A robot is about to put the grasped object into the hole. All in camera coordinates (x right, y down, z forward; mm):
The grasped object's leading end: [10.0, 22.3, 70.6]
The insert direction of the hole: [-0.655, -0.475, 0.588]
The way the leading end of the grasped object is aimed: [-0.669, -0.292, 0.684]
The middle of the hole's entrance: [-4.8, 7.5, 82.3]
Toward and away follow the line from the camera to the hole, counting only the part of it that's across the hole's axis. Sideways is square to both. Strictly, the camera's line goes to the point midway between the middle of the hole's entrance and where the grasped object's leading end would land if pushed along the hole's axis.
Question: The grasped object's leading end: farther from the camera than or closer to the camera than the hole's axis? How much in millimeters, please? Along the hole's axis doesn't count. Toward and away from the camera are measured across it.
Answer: 3.2 mm farther

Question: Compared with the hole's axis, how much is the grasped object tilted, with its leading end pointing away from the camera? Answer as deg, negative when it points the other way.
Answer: 9

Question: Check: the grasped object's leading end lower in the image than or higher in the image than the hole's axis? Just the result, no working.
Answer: lower

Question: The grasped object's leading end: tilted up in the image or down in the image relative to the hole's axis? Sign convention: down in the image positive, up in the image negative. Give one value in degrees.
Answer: 8
